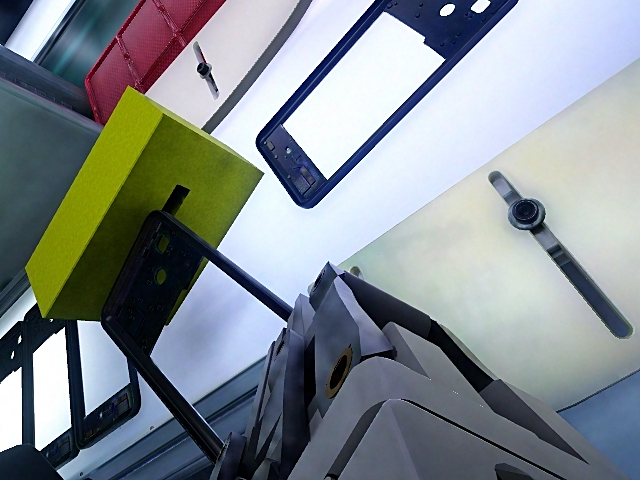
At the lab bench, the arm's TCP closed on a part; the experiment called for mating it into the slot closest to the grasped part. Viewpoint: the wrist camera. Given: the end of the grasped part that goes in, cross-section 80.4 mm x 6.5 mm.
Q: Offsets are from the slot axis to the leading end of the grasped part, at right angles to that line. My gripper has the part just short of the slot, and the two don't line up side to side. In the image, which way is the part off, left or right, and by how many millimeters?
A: Left, 17.6 mm
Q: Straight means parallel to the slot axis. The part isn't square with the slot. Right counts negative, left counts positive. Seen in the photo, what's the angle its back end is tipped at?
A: -8°
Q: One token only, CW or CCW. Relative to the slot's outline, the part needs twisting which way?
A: CW
